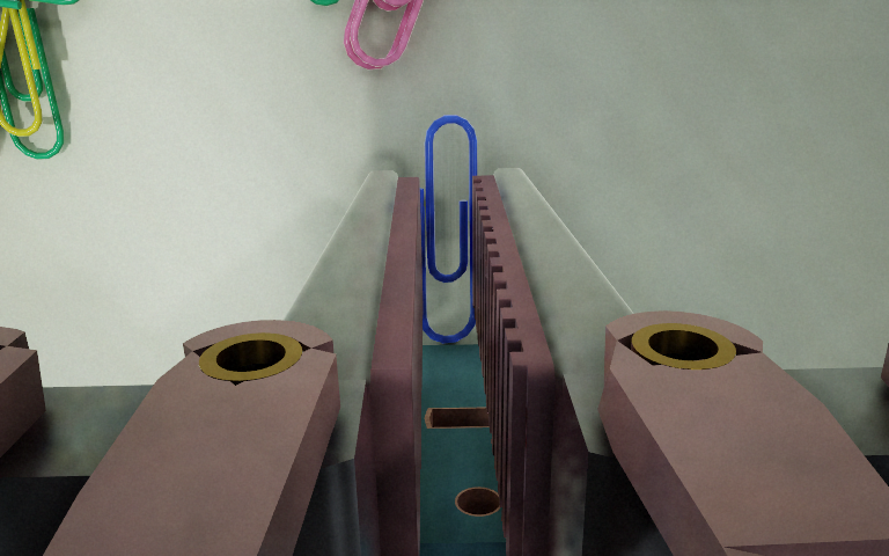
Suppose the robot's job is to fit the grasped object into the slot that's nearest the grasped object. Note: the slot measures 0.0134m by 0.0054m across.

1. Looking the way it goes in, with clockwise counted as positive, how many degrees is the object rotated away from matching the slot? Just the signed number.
-12

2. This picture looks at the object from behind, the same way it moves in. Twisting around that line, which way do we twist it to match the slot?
Clockwise.

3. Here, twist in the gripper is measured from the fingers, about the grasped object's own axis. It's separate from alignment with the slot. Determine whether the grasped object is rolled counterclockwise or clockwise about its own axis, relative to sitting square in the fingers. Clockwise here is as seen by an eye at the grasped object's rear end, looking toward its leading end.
Counterclockwise

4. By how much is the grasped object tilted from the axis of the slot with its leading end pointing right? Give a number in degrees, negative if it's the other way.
0

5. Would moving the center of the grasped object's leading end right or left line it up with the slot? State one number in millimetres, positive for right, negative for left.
+3.4

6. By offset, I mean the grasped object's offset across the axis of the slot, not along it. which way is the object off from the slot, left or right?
left

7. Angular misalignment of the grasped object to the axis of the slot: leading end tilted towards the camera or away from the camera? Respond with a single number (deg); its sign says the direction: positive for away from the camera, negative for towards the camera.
-3

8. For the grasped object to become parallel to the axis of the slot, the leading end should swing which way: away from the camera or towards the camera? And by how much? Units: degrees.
3° away

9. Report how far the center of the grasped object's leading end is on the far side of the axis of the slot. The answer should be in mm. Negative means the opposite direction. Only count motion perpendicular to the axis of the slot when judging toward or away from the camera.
+2.5

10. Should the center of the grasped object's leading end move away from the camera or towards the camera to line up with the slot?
Towards

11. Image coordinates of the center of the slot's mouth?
(473, 417)

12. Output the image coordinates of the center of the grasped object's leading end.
(449, 342)

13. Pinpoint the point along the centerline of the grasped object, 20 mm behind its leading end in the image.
(446, 212)

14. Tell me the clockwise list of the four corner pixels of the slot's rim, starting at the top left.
(429, 409), (515, 407), (518, 425), (428, 427)

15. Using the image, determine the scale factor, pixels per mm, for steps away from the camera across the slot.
3.4

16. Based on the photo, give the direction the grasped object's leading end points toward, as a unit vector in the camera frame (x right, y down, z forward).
[0.02, 0.96, 0.28]

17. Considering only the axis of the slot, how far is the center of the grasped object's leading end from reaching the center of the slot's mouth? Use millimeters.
11.3 mm

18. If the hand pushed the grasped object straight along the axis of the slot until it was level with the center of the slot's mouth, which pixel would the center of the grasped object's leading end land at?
(450, 409)

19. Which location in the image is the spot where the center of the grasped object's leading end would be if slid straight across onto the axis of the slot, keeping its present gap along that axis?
(472, 349)

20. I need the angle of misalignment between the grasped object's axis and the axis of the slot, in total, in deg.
3
